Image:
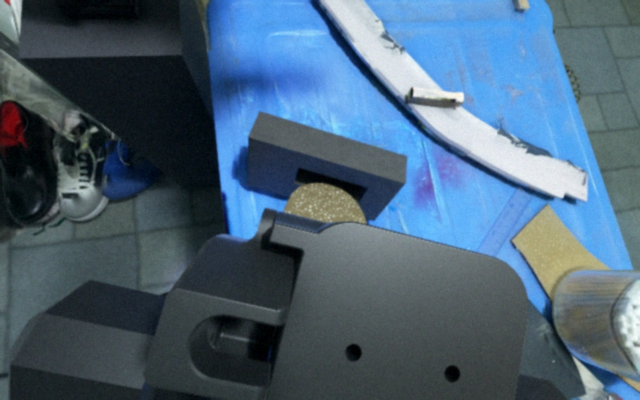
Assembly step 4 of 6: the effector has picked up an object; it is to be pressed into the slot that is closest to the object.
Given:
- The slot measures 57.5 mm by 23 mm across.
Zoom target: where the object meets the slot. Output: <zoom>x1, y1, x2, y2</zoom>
<zoom>270, 120, 400, 250</zoom>
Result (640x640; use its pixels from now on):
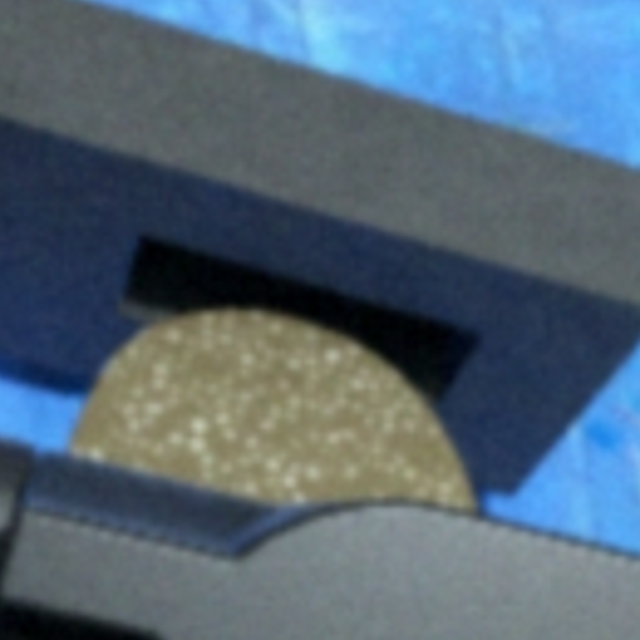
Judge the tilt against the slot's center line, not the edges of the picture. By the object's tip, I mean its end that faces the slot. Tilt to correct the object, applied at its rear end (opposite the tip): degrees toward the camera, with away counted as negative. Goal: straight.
-3.7°
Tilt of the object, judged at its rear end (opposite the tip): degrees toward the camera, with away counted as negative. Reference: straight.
3.7°
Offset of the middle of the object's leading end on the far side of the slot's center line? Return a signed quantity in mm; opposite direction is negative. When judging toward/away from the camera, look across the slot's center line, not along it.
1.6
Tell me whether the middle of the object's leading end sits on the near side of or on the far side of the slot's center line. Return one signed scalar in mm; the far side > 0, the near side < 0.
1.6
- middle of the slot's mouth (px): (294, 324)
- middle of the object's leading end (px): (288, 348)
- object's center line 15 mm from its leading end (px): (273, 421)
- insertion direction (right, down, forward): [0.18, -0.82, 0.54]
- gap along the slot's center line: 3.9 mm
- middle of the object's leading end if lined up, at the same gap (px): (290, 343)
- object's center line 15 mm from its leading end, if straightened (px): (272, 425)
